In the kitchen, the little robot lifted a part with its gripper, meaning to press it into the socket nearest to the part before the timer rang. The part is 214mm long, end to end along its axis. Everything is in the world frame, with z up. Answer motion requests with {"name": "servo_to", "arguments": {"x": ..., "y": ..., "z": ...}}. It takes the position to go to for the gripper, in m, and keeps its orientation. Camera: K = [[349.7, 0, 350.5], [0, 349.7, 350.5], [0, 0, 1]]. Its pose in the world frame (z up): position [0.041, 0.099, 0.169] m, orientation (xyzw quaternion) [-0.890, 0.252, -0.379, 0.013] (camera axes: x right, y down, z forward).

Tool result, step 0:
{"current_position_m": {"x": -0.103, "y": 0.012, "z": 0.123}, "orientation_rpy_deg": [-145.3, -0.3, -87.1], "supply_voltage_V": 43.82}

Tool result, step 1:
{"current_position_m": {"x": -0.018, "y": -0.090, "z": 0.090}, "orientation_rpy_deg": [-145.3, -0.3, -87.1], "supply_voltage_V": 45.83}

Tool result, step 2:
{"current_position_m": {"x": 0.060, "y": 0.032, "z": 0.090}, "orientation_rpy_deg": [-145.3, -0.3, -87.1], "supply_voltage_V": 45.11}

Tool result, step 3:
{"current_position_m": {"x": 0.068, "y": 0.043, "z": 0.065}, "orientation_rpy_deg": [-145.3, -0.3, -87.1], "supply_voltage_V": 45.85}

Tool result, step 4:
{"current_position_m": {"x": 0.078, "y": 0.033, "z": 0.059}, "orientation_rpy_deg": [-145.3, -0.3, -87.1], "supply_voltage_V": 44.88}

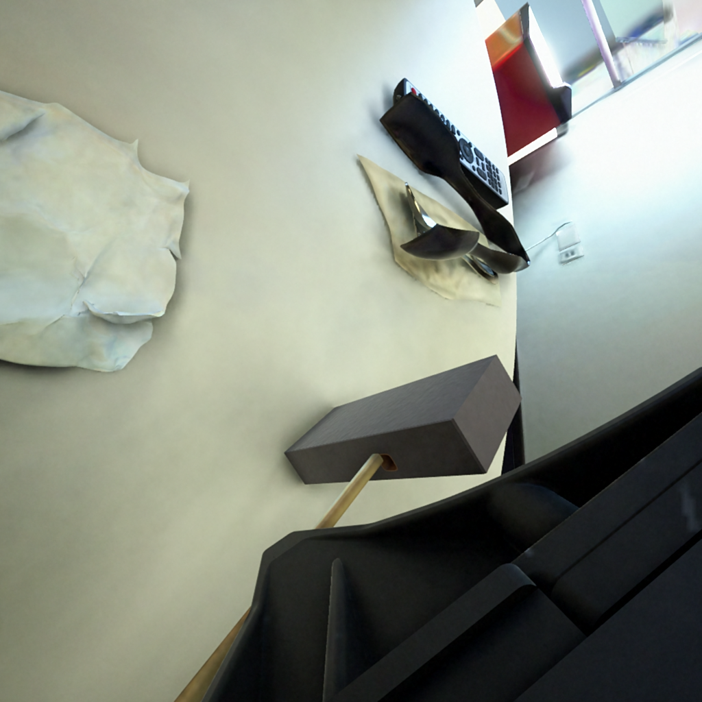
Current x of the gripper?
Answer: 0.078

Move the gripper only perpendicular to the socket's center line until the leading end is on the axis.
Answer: {"name": "servo_to", "arguments": {"x": 0.078, "y": 0.030, "z": 0.061}}
